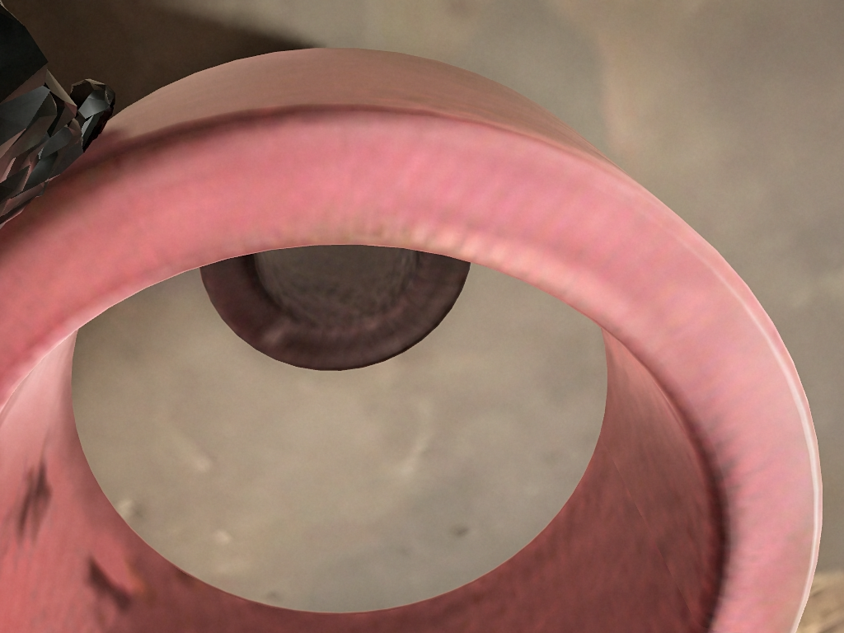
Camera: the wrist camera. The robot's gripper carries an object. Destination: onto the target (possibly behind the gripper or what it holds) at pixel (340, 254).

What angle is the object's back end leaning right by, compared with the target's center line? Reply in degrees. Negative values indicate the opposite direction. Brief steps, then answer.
Leading end at (346, 403)
20 mm back along its center line: (346, 526)
If it were straight, that would be at (373, 538)
The difference has a component of 22.8 px left
At about 12.4 px/mm, that's 22.8 / 12.4 = 1.8 mm
Its back end leans asin(1.8 / 20) = 5° that way, so its leading end points right
So: -5

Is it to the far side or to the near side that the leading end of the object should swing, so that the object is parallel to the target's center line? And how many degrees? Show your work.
Leading end at (346, 403)
20 mm back along its center line: (346, 526)
If it were straight, that would be at (373, 538)
The difference has a component of 16.7 px to the near side
At about 9.32 px/mm, that's 16.7 / 9.32 = 1.8 mm
Its back end leans asin(1.8 / 20) = 5° that way, so its leading end points to the far side
So: Near side, 5 degrees

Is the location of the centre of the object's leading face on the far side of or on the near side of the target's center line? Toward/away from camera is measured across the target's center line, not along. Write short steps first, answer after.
Leading end at (346, 403), target at (340, 254)
Gap along the axis ≈ 4.9 mm
Pushed straight on, it lands at (341, 378)
Its miss has a component of 120.9 px to the far side
Scale that way ≈ 8.53 px/mm
Offset = 120.9 / 8.53 = 14.2 mm
So: Far side
